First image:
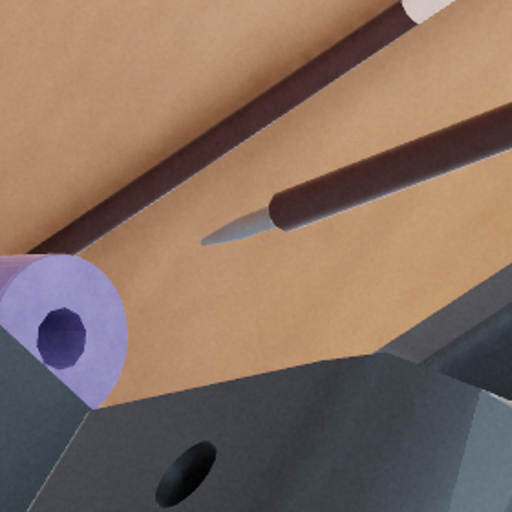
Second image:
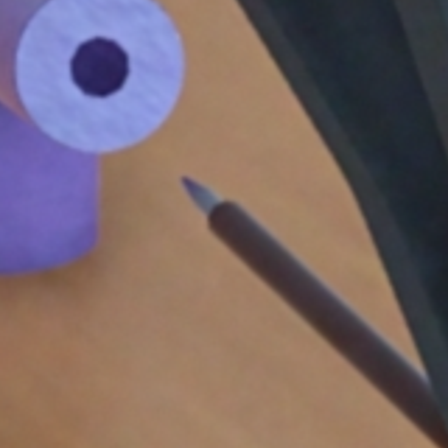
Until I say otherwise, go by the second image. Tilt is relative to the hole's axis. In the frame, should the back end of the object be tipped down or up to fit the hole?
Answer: up
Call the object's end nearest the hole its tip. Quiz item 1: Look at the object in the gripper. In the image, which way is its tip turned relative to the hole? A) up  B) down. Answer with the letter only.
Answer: A
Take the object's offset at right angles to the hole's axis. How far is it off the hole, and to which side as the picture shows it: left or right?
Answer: 4 mm to the right
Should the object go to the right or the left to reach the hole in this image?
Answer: The left
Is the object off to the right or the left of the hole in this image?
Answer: The right
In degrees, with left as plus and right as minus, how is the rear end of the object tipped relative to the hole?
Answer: -7.8°
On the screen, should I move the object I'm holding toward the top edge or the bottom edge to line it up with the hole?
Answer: top
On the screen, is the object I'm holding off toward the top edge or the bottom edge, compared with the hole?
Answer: bottom
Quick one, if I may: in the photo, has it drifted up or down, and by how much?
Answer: Down, 9 mm
